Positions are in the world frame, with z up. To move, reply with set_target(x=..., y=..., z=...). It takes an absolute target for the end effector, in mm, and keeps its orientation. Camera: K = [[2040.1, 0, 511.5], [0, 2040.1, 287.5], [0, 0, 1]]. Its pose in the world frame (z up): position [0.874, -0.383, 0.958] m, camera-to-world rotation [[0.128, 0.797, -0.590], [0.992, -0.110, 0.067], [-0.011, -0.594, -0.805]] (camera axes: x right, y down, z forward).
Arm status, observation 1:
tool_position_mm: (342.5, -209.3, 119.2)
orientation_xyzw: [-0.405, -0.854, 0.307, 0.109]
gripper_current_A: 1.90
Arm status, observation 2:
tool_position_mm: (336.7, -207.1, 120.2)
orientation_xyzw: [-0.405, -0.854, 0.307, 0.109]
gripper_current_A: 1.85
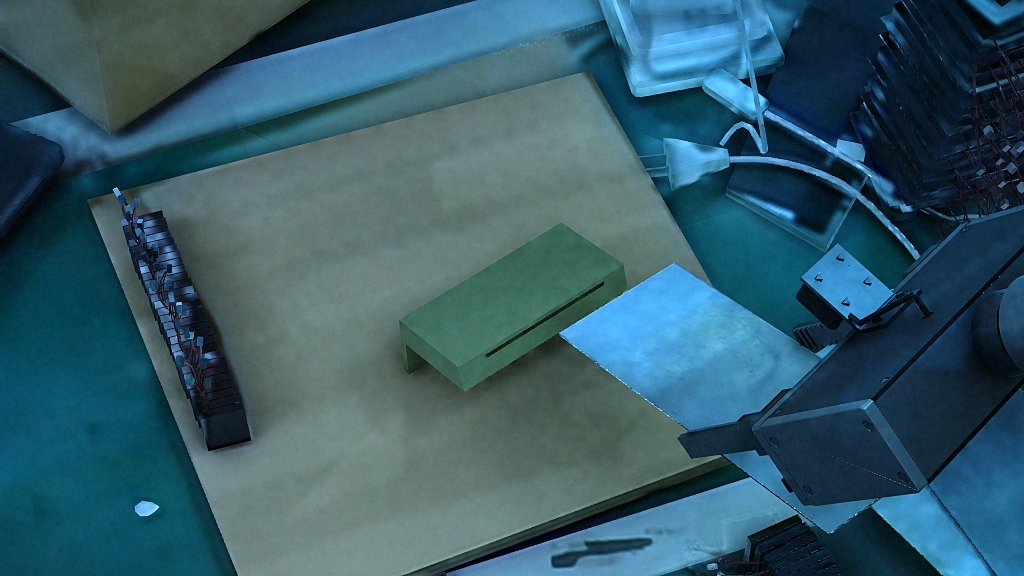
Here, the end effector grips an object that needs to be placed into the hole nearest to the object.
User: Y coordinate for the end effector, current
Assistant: -207.1
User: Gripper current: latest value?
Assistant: 1.85 A
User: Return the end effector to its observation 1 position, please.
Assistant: set_target(x=342.5, y=-209.3, z=119.2)
